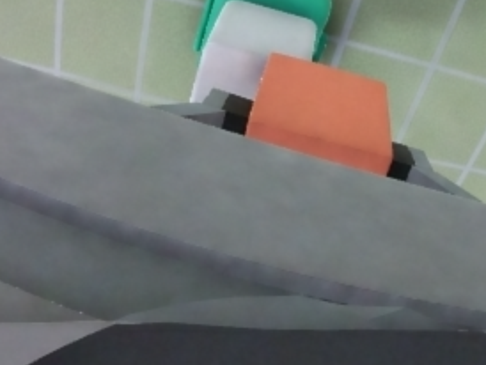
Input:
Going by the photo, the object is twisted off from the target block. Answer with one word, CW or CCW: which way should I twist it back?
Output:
CW
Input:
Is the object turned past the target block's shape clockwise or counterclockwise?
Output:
counterclockwise
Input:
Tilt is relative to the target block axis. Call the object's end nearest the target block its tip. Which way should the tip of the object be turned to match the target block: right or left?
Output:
Left
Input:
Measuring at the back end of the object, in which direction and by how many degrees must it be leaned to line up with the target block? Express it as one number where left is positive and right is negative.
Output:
-6°
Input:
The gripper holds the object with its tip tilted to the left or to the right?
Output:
The tip is tilted to the right.
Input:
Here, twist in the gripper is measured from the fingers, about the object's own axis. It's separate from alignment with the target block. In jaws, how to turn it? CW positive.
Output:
+4°
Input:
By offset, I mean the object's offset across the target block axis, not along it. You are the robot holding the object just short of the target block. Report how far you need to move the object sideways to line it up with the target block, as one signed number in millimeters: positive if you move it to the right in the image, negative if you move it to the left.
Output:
-22.0 mm
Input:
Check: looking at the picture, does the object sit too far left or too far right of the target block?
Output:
Too far right
